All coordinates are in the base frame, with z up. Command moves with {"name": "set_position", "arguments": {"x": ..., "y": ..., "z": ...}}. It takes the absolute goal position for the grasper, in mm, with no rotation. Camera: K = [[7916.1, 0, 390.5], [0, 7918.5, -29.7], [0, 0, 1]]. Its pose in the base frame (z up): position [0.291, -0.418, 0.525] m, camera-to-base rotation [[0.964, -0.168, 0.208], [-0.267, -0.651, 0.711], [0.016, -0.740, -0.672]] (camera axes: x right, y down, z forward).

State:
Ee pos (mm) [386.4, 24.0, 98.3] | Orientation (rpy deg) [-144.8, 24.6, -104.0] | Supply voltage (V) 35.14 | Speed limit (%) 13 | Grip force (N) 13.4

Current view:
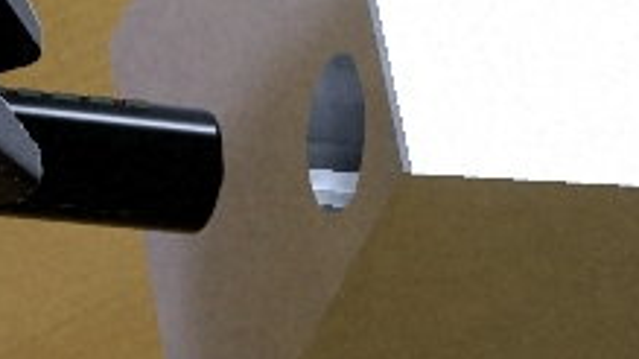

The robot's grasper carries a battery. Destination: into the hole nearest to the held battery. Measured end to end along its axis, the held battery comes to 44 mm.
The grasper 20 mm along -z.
{"name": "set_position", "arguments": {"x": 386.4, "y": 24.0, "z": 78.3}}
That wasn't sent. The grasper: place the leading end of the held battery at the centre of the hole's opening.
{"name": "set_position", "arguments": {"x": 396.8, "y": 26.3, "z": 98.3}}
